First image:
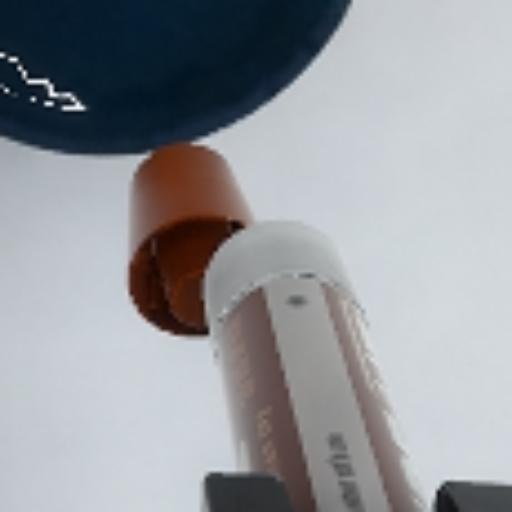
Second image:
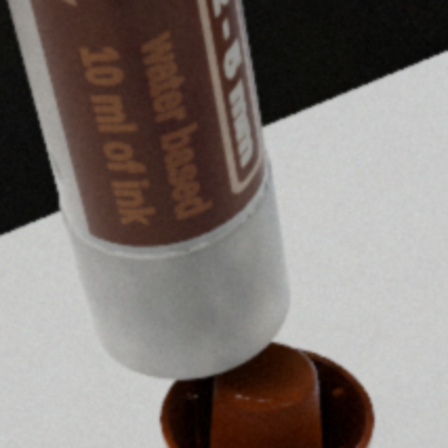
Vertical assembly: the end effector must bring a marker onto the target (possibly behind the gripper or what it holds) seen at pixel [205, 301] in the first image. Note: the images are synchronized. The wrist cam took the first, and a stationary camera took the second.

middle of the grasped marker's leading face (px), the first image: (275, 285)
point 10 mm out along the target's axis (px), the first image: (214, 346)
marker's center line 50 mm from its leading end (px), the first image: (329, 493)
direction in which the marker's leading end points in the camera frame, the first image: [0.01, -0.48, 0.88]
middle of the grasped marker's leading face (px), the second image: (189, 306)
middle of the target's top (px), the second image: (265, 371)
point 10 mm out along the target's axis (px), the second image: (265, 287)
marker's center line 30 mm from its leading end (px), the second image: (136, 58)
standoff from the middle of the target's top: 2.4 mm
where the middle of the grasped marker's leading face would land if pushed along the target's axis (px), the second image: (190, 325)
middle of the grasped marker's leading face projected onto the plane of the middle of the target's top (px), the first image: (273, 275)
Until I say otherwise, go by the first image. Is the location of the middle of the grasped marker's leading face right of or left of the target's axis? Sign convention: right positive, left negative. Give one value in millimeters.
8.8
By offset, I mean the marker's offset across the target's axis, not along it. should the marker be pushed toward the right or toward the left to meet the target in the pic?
toward the left
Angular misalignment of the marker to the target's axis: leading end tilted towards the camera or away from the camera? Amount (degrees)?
away, 8°
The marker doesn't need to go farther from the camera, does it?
Yes, it does.
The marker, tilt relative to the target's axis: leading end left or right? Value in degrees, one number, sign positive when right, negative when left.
0
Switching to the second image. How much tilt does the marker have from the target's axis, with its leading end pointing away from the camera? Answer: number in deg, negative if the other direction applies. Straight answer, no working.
5
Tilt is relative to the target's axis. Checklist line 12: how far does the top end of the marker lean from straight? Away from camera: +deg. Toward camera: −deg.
-5°
